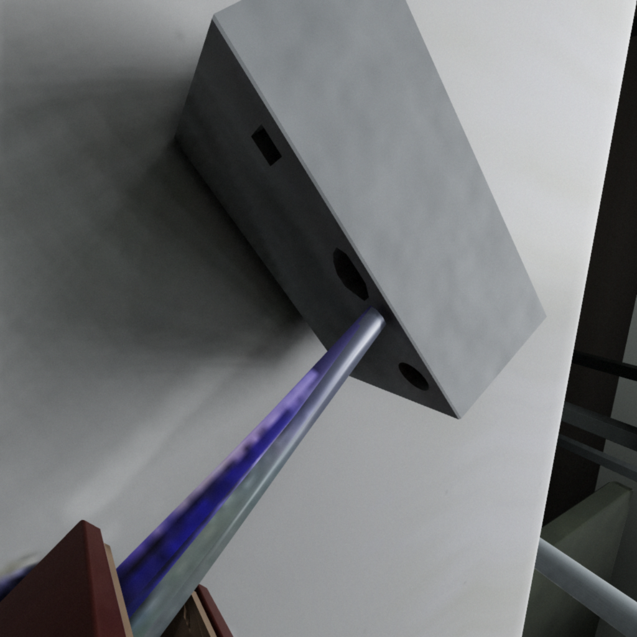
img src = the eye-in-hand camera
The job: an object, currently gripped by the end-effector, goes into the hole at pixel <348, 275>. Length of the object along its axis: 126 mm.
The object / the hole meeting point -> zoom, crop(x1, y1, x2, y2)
crop(270, 200, 510, 440)
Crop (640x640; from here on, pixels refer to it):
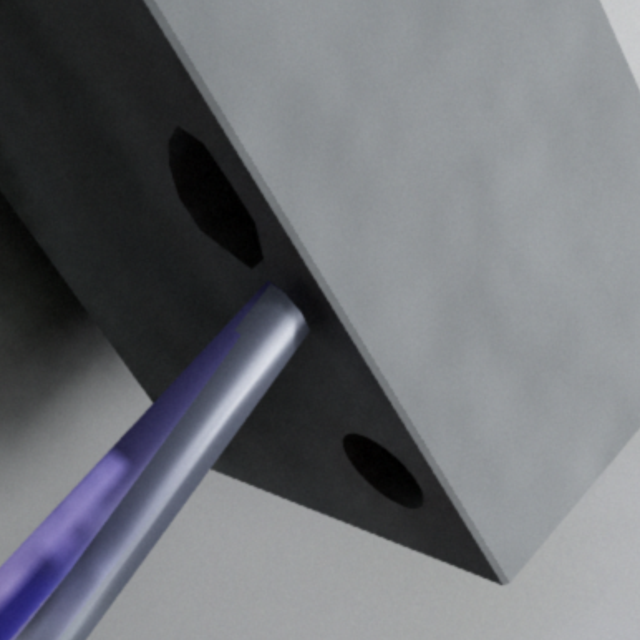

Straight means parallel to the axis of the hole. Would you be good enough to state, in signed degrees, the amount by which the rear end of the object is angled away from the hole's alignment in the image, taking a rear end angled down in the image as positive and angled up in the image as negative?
+5°

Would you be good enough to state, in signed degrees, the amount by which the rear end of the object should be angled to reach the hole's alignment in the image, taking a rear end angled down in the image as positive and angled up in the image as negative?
-5°
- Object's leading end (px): [287, 308]
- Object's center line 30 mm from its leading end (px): [22, 620]
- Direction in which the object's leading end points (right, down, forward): [0.64, -0.70, 0.31]
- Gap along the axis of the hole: 1 mm
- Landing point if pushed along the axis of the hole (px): [298, 298]
